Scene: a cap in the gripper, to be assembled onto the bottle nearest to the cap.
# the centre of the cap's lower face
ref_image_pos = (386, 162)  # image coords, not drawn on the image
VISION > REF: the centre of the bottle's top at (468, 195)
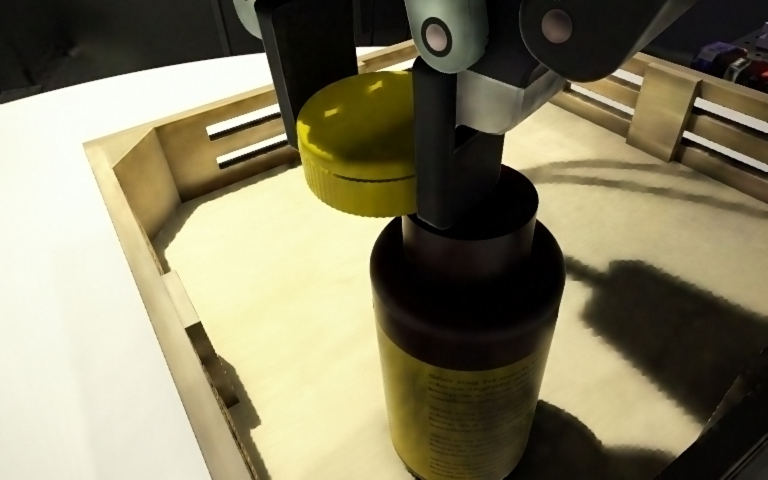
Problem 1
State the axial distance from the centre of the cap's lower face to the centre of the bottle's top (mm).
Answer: 4.7
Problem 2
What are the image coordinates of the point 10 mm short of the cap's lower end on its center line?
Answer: (383, 127)
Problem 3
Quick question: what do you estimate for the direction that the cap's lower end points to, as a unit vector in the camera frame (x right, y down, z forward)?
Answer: [0.07, 0.70, 0.71]
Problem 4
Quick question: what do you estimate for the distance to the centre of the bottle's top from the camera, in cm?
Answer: 12.2 cm
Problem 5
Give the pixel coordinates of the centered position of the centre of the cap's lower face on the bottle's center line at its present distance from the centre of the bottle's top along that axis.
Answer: (469, 179)
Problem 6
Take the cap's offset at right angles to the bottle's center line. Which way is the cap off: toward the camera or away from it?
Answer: Away from the camera, 7.9 mm.
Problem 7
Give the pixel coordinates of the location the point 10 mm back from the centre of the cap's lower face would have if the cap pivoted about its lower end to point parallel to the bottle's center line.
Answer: (383, 126)
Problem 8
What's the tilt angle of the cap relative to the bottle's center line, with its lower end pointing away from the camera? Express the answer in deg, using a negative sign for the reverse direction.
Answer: 4
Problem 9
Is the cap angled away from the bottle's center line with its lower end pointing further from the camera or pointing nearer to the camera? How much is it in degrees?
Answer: 4° further
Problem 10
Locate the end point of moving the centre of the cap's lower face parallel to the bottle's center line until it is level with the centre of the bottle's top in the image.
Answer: (387, 178)
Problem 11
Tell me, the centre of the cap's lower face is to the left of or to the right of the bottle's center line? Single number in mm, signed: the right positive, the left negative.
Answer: -19.5
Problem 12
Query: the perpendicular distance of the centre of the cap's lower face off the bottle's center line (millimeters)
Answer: 21.1
